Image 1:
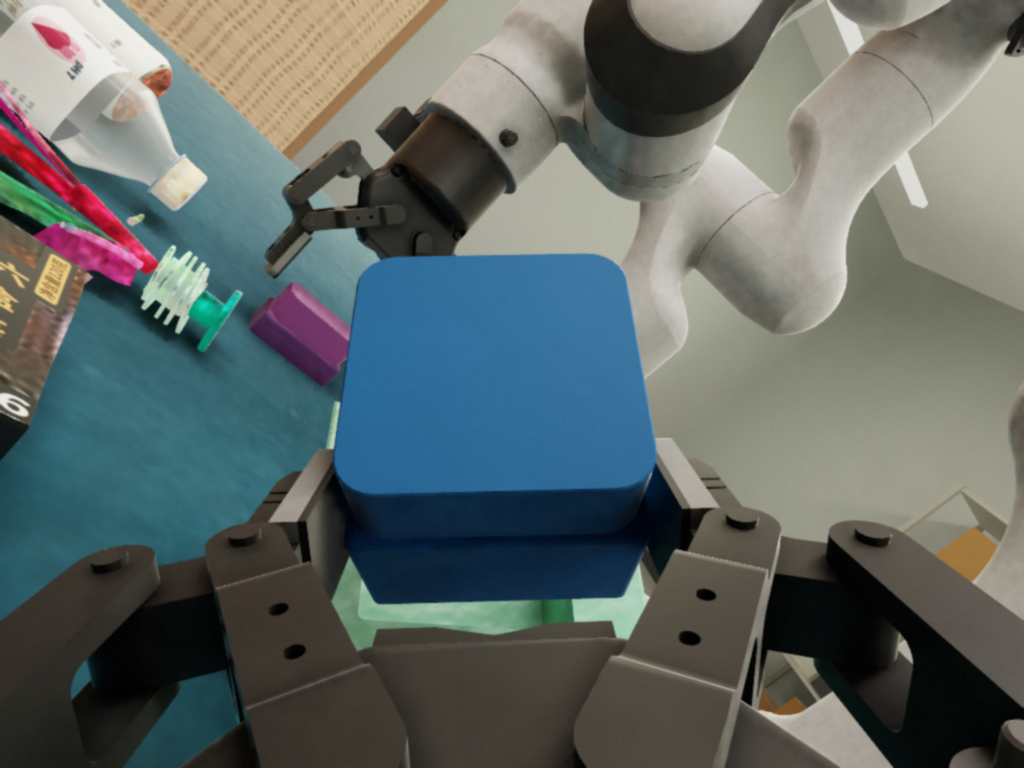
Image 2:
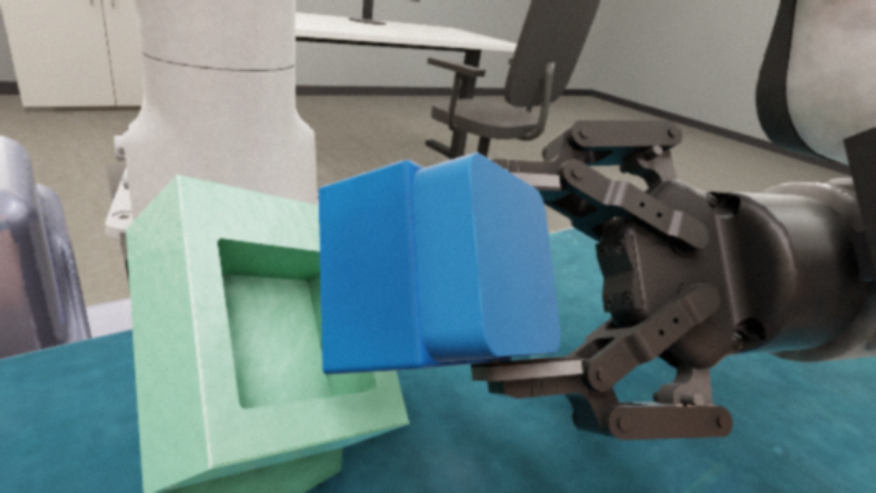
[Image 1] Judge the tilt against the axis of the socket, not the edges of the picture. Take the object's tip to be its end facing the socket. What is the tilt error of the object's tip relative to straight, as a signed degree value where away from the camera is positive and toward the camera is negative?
+11°

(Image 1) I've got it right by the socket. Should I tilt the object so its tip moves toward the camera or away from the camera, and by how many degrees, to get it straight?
Tip toward the camera, 11°

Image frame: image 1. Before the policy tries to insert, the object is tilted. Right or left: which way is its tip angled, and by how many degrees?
Right, 11 degrees

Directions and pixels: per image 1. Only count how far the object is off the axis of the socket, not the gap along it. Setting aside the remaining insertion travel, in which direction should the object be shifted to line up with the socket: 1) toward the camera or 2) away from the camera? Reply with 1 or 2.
2

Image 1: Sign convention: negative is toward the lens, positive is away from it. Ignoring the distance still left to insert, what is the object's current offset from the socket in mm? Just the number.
-8
